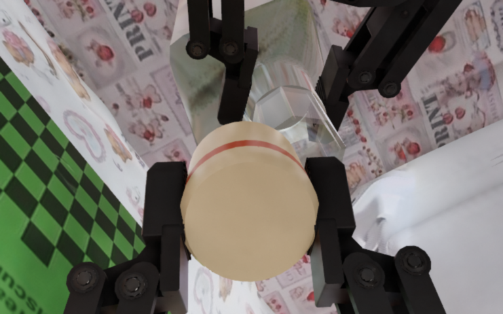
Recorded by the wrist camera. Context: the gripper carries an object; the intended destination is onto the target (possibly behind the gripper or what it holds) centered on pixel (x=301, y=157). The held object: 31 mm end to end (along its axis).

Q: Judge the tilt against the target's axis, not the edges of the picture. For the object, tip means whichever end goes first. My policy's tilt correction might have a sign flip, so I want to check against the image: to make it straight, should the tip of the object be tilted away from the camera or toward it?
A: The tip should be tilted toward the camera.

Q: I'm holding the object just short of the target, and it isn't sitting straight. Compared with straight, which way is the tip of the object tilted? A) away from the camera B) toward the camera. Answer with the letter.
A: A

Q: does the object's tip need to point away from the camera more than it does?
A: no

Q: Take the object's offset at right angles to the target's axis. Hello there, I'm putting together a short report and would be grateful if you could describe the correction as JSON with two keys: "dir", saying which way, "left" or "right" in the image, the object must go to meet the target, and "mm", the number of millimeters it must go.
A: {"dir": "right", "mm": 16.1}

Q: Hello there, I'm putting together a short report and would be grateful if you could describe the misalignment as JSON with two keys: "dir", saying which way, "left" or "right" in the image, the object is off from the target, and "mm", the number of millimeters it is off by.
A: {"dir": "left", "mm": 16.1}

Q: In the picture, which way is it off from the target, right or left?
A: left
